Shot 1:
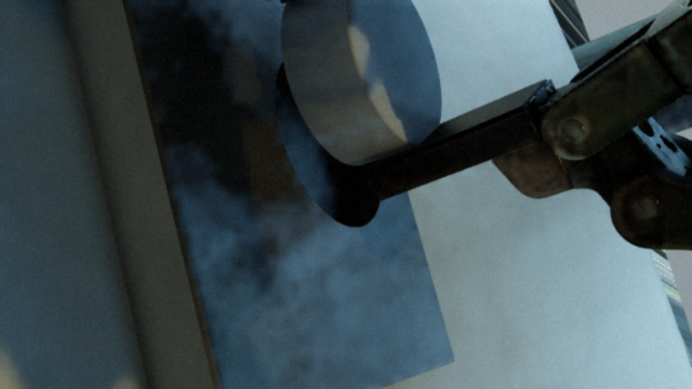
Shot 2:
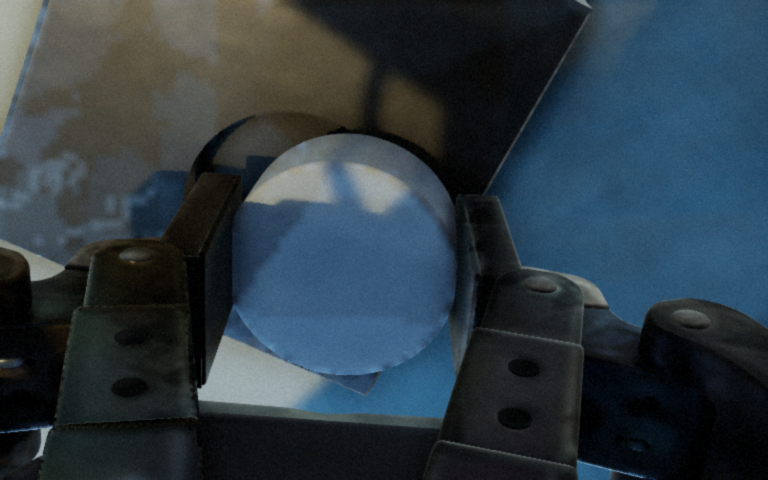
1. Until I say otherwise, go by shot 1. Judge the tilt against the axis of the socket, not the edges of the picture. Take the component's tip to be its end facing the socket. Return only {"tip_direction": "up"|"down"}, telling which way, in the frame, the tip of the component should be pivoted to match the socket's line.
{"tip_direction": "down"}
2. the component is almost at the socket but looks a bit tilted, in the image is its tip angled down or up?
its tip is angled up.
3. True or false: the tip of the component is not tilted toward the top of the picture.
False
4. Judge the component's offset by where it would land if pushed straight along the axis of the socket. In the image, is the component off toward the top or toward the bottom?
Top
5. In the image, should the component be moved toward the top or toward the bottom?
Bottom
